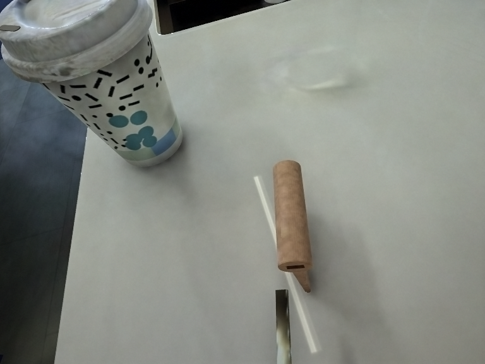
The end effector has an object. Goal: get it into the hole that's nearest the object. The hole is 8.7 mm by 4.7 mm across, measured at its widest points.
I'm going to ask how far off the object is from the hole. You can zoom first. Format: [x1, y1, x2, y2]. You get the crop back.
[220, 240, 340, 360]
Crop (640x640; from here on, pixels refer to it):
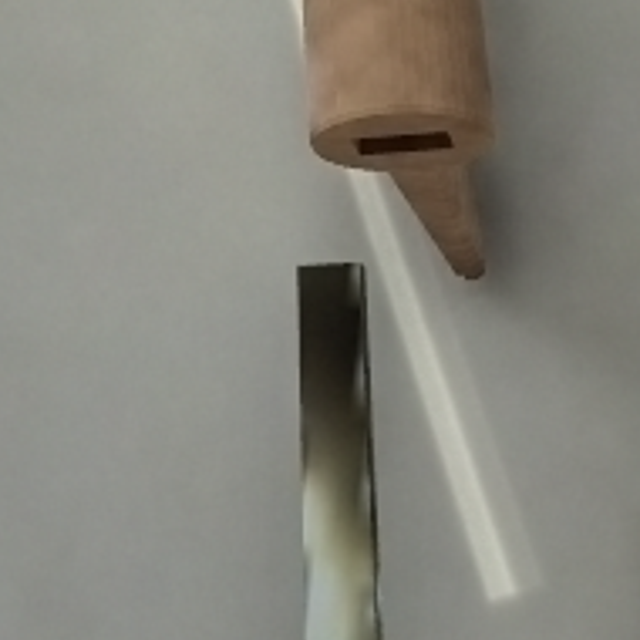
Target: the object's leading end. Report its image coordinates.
(331, 267)
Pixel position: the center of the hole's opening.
(402, 143)
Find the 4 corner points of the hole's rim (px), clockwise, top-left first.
(350, 139), (447, 131), (454, 148), (359, 155)
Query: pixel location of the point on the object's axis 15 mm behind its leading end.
(337, 446)
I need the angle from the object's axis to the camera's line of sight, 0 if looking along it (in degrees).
74
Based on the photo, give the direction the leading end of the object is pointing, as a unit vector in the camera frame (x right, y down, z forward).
[0.05, -0.80, 0.60]
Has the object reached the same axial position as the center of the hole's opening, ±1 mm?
no
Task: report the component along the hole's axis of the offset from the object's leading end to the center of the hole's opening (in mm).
8.9
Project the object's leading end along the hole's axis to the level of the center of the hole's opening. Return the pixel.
(325, 169)
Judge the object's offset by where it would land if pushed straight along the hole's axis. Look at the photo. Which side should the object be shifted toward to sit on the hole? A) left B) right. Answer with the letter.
B
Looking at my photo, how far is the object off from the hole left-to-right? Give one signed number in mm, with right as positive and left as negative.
-7.3 mm
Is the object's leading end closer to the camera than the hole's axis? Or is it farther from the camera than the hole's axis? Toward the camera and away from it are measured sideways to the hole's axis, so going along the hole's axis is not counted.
farther
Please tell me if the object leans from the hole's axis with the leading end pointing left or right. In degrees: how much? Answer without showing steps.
1° right
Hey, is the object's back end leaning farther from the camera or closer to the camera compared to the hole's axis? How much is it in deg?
2° closer
